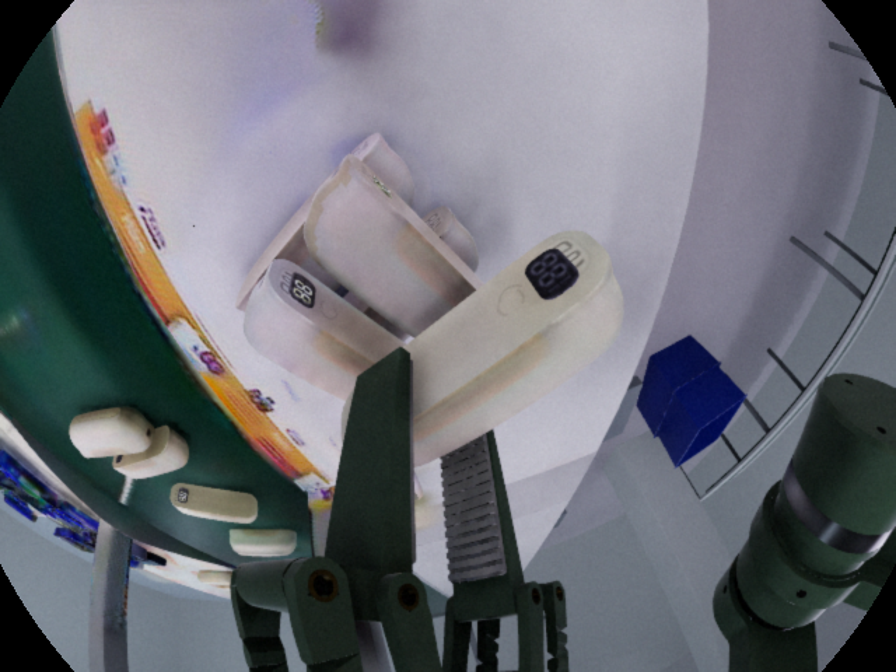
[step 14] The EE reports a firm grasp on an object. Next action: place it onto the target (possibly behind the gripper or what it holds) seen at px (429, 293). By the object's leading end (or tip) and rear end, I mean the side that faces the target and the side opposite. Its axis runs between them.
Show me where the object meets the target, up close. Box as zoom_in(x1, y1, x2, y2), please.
zoom_in(200, 60, 650, 510)
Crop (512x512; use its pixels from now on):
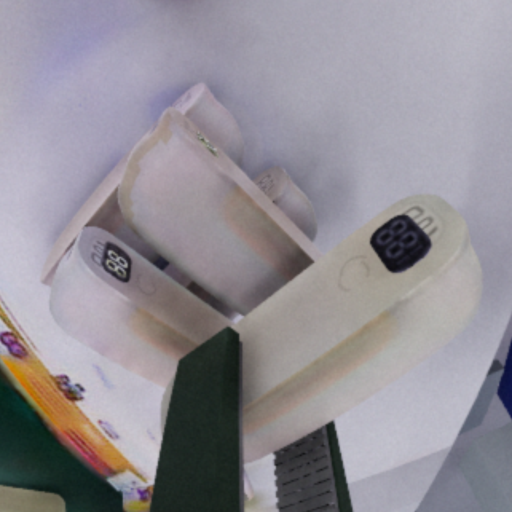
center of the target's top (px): (261, 265)
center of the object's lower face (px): (302, 313)
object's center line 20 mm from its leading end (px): (317, 357)
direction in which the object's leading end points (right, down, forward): [-0.19, -0.65, 0.74]
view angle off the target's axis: 35.8°
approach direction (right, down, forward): [-0.25, -0.64, 0.73]
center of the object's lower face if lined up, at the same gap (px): (273, 295)
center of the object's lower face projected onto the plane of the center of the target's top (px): (289, 283)

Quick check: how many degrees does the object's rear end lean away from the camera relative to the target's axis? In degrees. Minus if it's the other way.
-1.1

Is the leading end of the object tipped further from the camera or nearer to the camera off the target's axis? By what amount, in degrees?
1.1° further

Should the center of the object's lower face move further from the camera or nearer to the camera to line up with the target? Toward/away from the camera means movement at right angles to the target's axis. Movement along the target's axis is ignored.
nearer

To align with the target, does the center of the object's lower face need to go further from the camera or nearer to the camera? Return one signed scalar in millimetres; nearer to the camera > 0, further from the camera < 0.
12

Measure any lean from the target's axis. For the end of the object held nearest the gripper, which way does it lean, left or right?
left

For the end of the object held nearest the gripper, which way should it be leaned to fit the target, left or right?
right
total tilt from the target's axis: 3.4°
